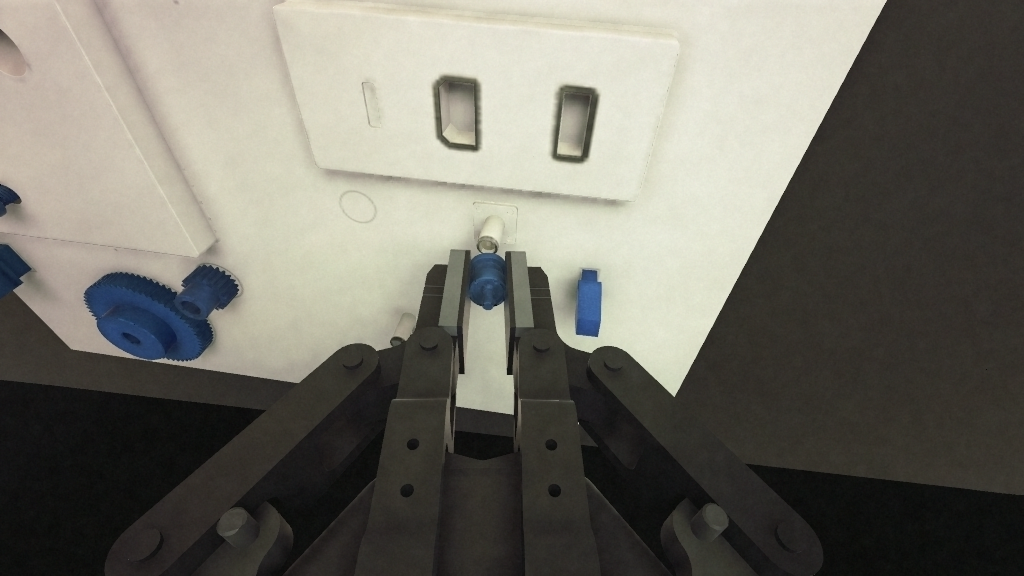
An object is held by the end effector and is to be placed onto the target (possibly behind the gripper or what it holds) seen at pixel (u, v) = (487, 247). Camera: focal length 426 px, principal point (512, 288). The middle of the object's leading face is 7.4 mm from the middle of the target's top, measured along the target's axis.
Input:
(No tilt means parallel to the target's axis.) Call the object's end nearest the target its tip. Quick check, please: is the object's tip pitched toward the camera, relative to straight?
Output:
No
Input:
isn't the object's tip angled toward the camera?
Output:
no
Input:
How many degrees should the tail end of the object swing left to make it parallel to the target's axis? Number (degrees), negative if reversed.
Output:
9
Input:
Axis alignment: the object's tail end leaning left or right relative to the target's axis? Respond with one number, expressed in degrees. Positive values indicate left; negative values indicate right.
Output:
-9
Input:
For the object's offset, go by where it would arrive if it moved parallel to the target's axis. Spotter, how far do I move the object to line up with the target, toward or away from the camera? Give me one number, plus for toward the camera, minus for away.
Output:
+3.0 mm
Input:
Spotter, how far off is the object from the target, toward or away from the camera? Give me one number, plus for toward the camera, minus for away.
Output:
-3.0 mm
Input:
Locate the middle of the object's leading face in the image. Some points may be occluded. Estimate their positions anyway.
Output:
(487, 267)
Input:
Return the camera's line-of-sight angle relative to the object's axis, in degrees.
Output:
36 degrees
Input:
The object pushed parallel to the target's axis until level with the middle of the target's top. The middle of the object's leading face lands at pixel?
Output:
(491, 255)
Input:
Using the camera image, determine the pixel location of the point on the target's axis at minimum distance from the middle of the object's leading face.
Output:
(483, 259)
